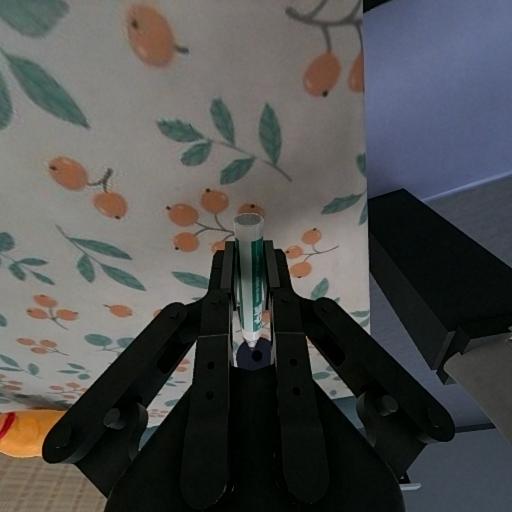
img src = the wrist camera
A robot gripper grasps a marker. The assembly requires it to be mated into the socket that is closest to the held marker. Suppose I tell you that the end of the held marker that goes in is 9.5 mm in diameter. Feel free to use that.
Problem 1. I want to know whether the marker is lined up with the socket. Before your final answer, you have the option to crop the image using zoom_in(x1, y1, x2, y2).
zoom_in(200, 290, 300, 390)
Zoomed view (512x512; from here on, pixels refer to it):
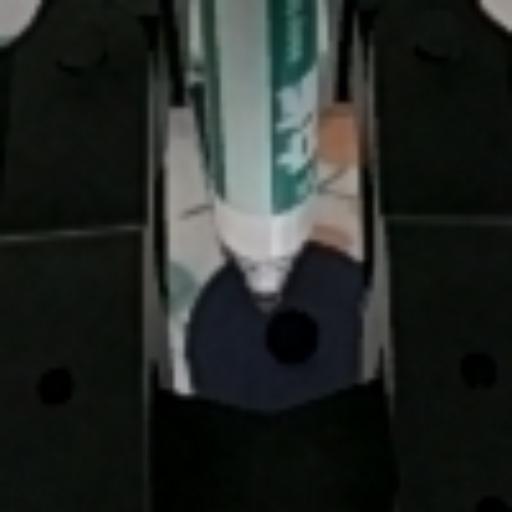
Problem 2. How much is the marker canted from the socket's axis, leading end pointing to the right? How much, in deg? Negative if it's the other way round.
-1
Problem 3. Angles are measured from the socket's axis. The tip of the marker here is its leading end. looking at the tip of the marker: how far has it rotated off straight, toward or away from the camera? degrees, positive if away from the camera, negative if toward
-4°
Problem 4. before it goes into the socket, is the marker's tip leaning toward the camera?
yes
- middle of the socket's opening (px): (291, 336)
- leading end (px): (267, 303)
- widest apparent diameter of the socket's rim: 56 px
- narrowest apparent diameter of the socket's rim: 55 px
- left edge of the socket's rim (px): (263, 338)
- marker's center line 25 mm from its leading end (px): (264, 217)
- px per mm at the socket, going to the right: 5.5
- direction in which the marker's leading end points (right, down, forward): [0.01, 0.80, 0.59]
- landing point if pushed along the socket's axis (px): (269, 335)
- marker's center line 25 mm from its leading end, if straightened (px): (261, 226)
